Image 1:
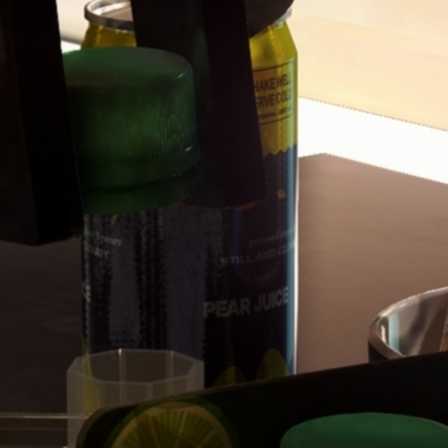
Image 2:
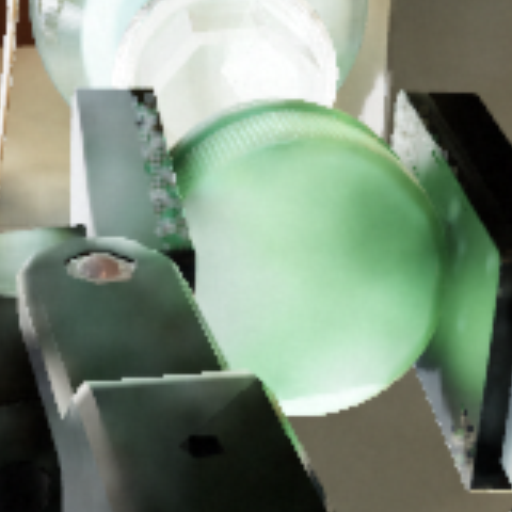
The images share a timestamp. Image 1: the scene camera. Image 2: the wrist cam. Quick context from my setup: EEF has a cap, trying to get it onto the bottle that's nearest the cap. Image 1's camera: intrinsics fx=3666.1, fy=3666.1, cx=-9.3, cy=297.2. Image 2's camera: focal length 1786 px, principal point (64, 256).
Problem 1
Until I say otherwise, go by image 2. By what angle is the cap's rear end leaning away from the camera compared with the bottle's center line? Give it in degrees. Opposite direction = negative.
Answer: -1

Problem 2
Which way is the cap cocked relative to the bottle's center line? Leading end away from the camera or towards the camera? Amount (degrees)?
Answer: away, 1 degree

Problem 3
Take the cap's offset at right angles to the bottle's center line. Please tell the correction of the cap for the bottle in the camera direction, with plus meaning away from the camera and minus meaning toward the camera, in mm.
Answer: -3.9 mm

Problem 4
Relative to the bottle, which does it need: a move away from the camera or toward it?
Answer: toward

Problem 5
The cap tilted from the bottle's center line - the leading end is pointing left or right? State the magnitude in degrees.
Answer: left, 5 degrees

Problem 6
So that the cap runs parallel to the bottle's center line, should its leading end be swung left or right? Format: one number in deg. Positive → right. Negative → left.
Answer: 5
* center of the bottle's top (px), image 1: (135, 366)
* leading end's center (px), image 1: (113, 190)
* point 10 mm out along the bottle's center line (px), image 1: (134, 301)
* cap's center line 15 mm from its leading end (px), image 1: (108, 92)
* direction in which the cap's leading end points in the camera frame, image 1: [0.06, 0.95, 0.32]
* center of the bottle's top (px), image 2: (235, 117)
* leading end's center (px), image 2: (271, 224)
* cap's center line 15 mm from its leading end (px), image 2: (299, 269)
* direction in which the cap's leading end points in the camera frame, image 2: [-0.05, -0.28, 0.96]
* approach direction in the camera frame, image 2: [0.01, -0.32, 0.95]
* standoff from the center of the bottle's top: 26.5 mm
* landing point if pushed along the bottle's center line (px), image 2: (248, 150)
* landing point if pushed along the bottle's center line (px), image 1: (115, 362)
